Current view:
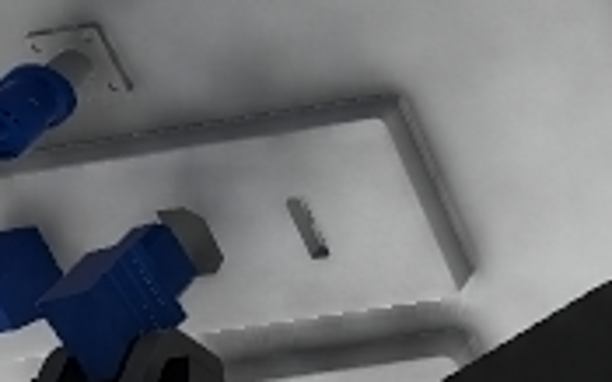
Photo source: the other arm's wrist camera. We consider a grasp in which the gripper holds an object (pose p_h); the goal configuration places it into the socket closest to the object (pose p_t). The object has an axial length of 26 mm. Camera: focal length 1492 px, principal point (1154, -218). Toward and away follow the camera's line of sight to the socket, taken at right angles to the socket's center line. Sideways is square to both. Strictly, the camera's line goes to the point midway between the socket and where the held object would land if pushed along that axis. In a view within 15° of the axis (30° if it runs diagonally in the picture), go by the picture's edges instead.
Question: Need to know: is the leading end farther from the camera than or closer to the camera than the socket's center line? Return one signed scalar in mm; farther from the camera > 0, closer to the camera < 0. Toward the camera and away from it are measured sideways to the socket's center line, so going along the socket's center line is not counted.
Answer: -2.9

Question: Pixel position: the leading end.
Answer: (167, 253)

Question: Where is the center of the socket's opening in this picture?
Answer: (192, 242)

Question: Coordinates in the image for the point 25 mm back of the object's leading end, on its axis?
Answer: (91, 334)

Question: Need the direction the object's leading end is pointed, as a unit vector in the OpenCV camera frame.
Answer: [0.00, -0.36, 0.93]

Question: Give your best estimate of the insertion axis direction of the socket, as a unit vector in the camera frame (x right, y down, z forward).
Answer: [0.01, -0.37, 0.93]

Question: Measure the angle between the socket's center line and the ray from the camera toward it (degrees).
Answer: 49 deg

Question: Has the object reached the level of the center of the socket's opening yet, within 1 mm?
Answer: No

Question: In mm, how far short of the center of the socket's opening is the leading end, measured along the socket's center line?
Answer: 8.3 mm

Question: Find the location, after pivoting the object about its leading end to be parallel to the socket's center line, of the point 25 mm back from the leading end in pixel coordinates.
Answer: (90, 335)

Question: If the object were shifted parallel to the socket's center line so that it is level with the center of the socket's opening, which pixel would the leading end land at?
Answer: (190, 228)

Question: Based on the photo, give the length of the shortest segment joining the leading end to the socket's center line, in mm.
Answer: 3.7 mm
